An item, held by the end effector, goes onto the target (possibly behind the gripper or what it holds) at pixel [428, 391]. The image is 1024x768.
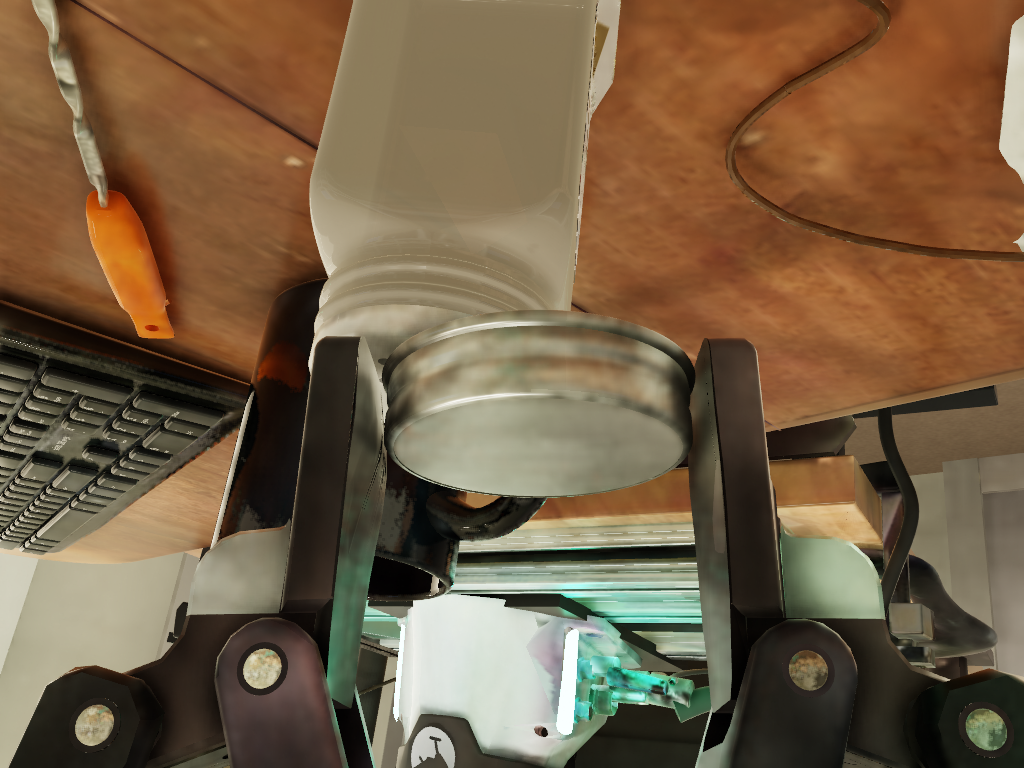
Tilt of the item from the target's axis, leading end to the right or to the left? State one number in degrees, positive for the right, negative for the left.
-6
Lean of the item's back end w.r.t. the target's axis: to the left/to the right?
Right
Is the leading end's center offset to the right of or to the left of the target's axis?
Right
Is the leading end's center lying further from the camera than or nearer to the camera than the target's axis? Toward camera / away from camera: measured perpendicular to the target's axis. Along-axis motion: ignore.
Nearer
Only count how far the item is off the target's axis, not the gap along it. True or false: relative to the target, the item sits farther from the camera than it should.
False
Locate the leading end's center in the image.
[537, 380]
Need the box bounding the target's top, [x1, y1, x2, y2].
[306, 334, 548, 437]
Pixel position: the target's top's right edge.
[548, 409]
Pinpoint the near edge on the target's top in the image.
[429, 337]
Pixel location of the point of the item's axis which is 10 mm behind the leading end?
[537, 446]
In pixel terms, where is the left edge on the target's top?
[306, 374]
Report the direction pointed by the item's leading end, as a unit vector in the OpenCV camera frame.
[0.01, -0.91, 0.40]
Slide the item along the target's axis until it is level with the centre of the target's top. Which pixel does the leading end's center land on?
[540, 361]
